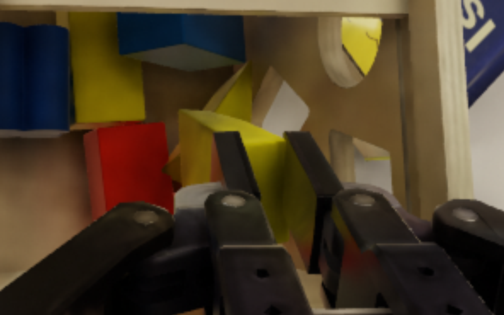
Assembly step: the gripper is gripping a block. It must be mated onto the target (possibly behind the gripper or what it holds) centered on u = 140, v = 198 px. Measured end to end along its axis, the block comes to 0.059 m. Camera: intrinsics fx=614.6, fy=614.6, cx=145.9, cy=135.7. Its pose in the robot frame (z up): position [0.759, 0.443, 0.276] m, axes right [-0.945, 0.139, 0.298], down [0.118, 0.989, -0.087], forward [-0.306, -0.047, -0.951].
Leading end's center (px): [197, 146]
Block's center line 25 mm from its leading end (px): [221, 163]
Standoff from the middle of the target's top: 2.73 cm
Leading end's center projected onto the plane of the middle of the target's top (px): [171, 151]

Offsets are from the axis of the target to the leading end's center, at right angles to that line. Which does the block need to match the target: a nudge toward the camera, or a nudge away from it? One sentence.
It needs a nudge toward the camera.

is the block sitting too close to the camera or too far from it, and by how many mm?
too far from the camera, 14.7 mm

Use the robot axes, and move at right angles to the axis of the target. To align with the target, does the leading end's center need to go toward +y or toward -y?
+y

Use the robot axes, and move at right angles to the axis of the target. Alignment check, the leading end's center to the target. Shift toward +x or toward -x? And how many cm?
+x, 1.57 cm

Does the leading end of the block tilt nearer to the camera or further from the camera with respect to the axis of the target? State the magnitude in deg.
Further, 4°

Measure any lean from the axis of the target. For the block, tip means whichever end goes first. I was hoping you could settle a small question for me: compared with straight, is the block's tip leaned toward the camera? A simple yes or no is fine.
No

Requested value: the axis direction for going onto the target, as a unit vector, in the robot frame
[0.00, 0.00, -1.00]

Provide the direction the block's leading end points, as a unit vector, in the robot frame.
[-0.09, -0.27, -0.96]

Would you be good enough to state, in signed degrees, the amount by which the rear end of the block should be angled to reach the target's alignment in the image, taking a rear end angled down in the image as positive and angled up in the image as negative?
-16°

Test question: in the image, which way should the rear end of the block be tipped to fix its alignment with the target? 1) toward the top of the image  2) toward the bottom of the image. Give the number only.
1

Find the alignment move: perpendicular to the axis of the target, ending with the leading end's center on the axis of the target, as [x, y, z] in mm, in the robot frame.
[15.7, 16.7, 0.0]
